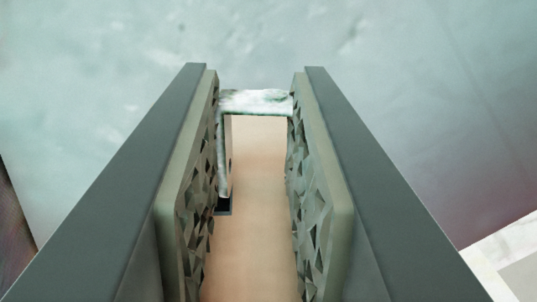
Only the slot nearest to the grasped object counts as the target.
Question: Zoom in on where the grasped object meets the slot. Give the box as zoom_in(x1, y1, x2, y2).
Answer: zoom_in(140, 30, 350, 240)
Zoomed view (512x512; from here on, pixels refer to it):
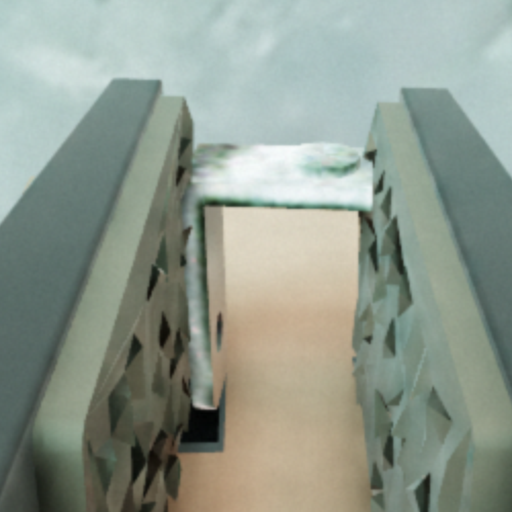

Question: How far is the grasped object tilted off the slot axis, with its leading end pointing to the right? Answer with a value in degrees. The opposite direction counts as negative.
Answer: 0

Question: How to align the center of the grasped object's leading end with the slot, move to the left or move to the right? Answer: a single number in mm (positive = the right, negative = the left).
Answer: -1.6

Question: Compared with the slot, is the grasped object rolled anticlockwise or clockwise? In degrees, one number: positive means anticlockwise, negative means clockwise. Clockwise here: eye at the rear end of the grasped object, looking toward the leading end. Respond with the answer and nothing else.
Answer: -7

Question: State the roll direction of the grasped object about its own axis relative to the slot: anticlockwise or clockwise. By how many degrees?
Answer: clockwise, 7 deg

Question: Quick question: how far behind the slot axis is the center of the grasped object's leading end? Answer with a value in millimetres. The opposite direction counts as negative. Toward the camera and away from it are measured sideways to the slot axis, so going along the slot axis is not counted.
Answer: 0.1

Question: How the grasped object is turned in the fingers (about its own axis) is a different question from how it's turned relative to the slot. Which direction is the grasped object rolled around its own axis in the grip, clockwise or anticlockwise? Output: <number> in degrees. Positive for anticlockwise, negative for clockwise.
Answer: -5

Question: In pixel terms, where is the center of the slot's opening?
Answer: (195,403)

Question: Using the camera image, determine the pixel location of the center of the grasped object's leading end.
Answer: (211,389)

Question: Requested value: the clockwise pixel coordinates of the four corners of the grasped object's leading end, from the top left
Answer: (209,362), (228,363), (214,419), (193,418)

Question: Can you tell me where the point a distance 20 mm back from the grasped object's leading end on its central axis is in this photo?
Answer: (201,186)

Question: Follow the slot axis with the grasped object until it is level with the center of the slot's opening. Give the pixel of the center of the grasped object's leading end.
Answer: (212,401)

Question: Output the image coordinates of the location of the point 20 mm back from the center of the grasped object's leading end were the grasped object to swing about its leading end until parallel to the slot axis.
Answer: (201,186)
